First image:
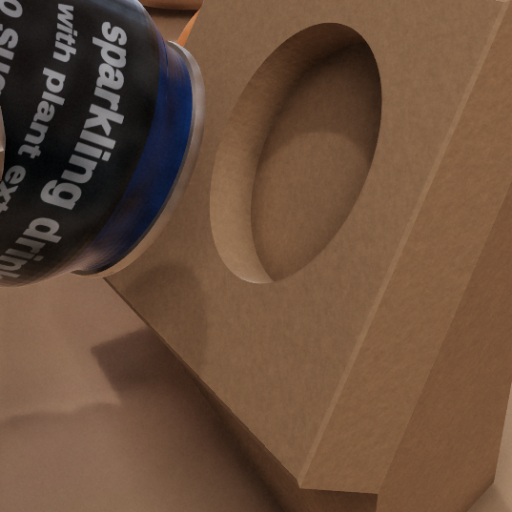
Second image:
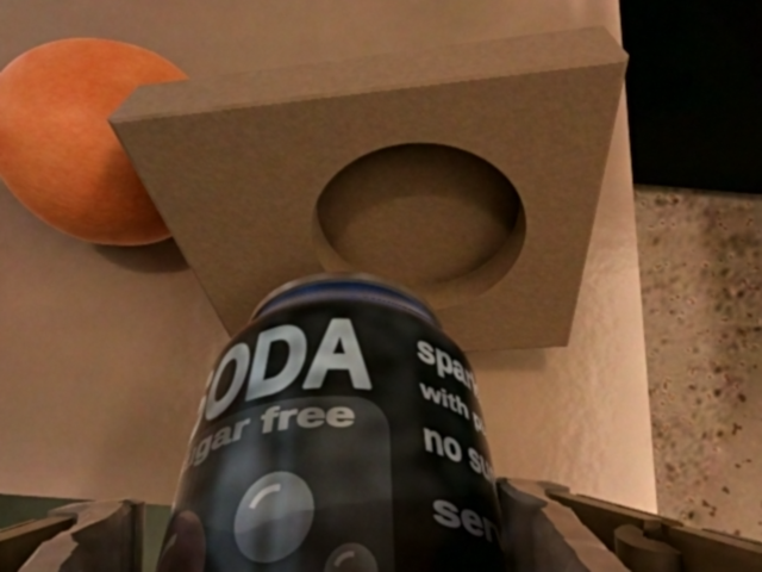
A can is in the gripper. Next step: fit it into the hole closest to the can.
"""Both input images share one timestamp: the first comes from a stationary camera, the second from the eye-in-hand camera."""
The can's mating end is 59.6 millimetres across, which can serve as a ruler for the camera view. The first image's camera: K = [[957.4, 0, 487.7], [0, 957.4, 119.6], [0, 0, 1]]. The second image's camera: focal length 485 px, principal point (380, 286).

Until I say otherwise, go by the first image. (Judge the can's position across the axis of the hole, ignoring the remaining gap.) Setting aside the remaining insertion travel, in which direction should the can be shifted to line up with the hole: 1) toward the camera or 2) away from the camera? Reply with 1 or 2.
1

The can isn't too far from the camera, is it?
Yes, it is.

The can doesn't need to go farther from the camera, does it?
No, it doesn't.

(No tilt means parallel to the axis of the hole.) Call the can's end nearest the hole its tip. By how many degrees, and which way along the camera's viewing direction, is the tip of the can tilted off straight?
4° away from the camera

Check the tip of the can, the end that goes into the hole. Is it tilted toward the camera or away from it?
Away from it

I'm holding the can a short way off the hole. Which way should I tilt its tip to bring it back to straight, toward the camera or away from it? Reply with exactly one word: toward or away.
toward

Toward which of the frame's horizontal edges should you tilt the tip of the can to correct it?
Toward the top edge

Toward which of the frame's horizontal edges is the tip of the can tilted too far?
Toward the bottom edge

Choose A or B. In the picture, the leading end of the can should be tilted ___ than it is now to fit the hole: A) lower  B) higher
B

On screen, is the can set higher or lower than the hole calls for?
lower
